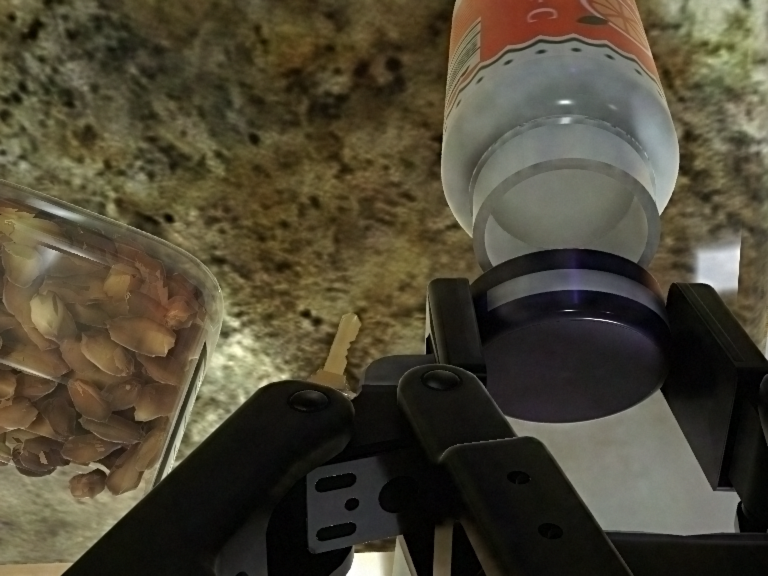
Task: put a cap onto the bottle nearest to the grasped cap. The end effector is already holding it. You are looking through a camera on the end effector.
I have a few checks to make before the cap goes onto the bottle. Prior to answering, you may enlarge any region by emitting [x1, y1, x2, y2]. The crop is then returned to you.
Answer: [308, 40, 768, 500]
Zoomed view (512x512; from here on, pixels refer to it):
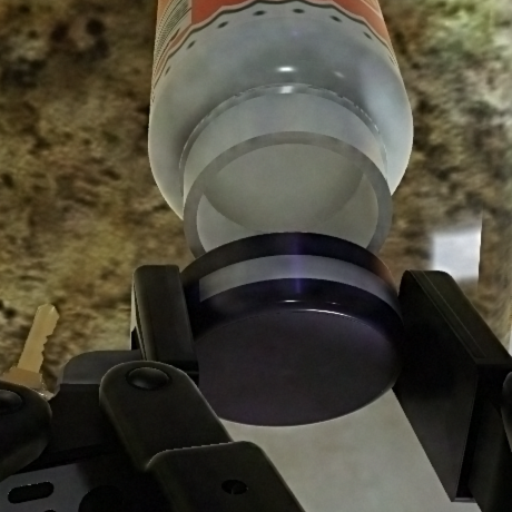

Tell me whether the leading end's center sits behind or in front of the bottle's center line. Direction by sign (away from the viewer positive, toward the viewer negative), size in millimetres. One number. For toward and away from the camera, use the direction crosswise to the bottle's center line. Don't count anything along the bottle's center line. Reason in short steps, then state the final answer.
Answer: Leading end at (278,302), bottle at (286,220)
Gap along the axis ≈ 7.6 mm
Pushed straight on, it lands at (276,274)
Its miss has a component of 53.7 px away from the viewer
Scale that way ≈ 4.43 px/mm
Offset = 53.7 / 4.43 = 12.1 mm
Answer: 12.1

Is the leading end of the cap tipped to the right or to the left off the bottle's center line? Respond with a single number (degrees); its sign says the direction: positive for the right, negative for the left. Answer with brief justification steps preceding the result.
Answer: Leading end at (278,302)
10 mm back along its center line: (283,350)
If it were straight, that would be at (282,341)
The difference has a component of 0.4 px to the right
At about 6.01 px/mm, that's 0.4 / 6.01 = 0.1 mm
Its back end leans asin(0.1 / 10) = 1° that way, so its leading end points to the left
Answer: -1

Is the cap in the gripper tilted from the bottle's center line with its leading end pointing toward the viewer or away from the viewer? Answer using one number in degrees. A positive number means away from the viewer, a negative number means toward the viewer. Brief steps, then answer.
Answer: Leading end at (278,302)
10 mm back along its center line: (283,350)
If it were straight, that would be at (282,341)
The difference has a component of 10.0 px away from the viewer
At about 4.31 px/mm, that's 10.0 / 4.31 = 2.3 mm
Its back end leans asin(2.3 / 10) = 13° that way, so its leading end points toward the viewer
Answer: -13

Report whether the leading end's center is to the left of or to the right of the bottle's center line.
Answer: Left

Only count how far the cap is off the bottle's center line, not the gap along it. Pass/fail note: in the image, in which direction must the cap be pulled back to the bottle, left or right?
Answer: Right
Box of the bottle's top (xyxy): [182, 130, 392, 298]
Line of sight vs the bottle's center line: 36°
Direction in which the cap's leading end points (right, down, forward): [0.04, -0.79, 0.61]
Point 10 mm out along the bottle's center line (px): (290,255)
